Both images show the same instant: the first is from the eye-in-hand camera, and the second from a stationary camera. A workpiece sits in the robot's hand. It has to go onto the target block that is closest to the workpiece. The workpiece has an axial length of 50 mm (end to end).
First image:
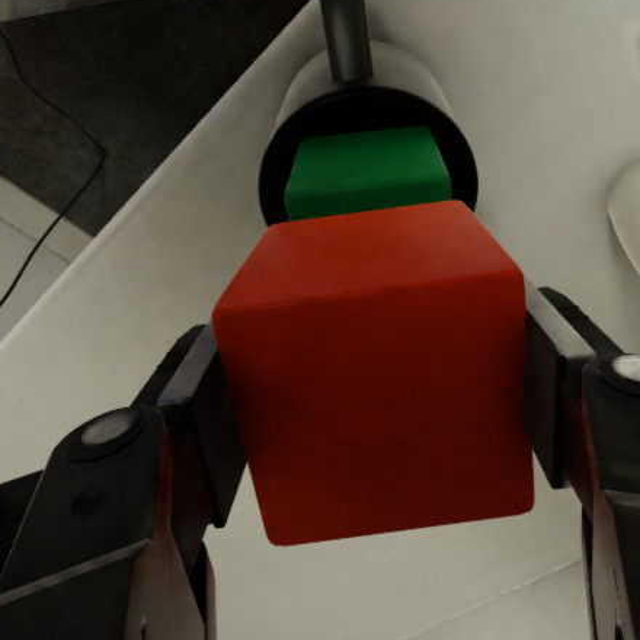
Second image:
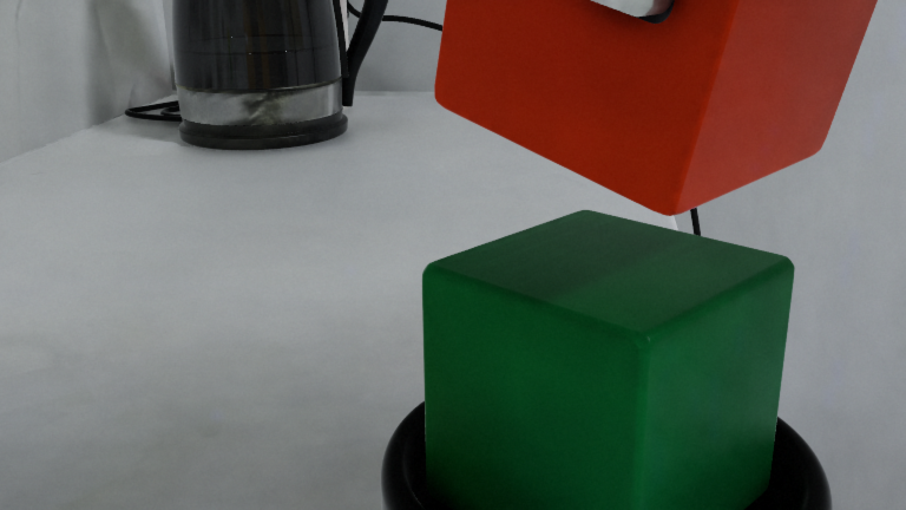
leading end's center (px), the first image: (377, 297)
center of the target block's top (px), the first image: (375, 256)
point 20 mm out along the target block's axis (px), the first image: (378, 295)
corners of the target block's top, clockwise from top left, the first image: (281, 195), (451, 176), (455, 307), (311, 323)
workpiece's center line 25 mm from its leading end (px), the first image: (381, 346)
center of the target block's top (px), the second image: (608, 259)
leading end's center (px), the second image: (629, 129)
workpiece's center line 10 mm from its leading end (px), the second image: (643, 73)
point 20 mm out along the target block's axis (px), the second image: (613, 152)
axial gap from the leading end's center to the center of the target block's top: 25 mm
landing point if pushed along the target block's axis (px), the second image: (623, 263)
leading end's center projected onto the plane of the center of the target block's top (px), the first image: (374, 247)
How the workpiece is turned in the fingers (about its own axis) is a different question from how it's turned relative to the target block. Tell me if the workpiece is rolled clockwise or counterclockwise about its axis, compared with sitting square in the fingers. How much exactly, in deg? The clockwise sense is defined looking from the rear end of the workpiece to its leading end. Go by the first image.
counterclockwise, 1°
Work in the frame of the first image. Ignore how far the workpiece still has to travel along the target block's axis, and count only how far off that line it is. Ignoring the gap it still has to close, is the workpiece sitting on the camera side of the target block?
Yes
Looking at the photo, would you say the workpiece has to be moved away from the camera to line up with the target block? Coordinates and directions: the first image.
Yes
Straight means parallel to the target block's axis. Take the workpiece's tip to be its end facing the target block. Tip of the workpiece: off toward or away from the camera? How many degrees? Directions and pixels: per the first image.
Away, 14°
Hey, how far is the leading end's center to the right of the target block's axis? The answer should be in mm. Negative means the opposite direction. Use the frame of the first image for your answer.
0
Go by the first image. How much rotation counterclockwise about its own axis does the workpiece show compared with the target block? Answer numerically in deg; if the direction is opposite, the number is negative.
+1
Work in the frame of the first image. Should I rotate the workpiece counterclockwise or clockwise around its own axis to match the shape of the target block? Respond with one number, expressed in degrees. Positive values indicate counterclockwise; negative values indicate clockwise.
-1
